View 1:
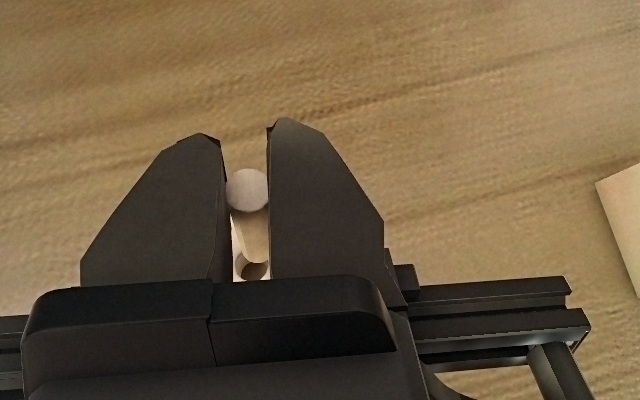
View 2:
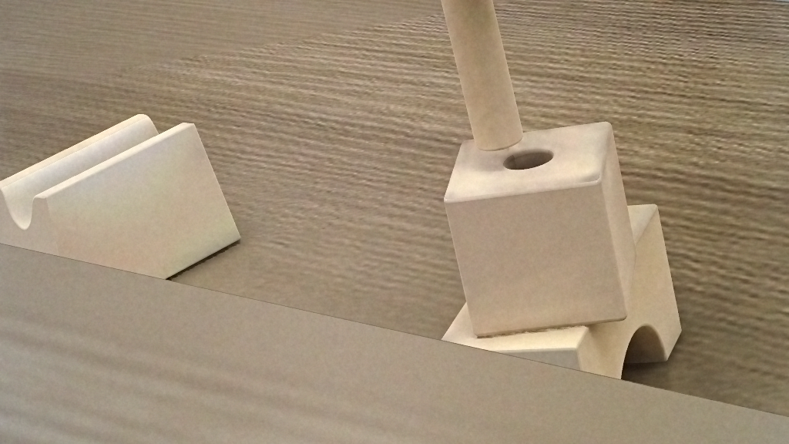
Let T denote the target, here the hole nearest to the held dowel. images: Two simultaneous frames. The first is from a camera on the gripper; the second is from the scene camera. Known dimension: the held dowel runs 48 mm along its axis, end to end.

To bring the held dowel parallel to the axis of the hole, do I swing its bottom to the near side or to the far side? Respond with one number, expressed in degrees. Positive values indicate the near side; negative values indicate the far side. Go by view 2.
0
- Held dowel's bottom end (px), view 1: (258, 247)
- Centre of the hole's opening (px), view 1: (251, 265)
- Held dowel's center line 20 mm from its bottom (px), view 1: (254, 228)
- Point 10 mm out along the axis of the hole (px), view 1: (249, 257)
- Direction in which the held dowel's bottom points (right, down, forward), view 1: [-0.07, 0.33, 0.94]
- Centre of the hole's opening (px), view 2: (528, 158)
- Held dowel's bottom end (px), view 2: (500, 142)
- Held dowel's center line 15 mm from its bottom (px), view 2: (482, 69)
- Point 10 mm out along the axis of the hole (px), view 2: (517, 110)
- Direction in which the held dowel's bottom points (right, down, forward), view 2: [0.23, 0.90, 0.38]
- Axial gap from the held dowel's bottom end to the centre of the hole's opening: 4.6 mm
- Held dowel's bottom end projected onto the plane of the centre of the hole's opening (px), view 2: (504, 164)
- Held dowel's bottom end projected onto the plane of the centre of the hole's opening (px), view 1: (258, 250)
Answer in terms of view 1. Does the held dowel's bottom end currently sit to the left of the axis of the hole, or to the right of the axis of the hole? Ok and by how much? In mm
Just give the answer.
1.9 mm right
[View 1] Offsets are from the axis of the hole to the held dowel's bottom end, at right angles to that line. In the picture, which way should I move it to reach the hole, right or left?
left
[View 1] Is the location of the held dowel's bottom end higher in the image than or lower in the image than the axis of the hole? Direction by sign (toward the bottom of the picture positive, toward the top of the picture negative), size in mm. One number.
-4.2
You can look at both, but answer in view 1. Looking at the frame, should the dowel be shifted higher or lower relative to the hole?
Lower
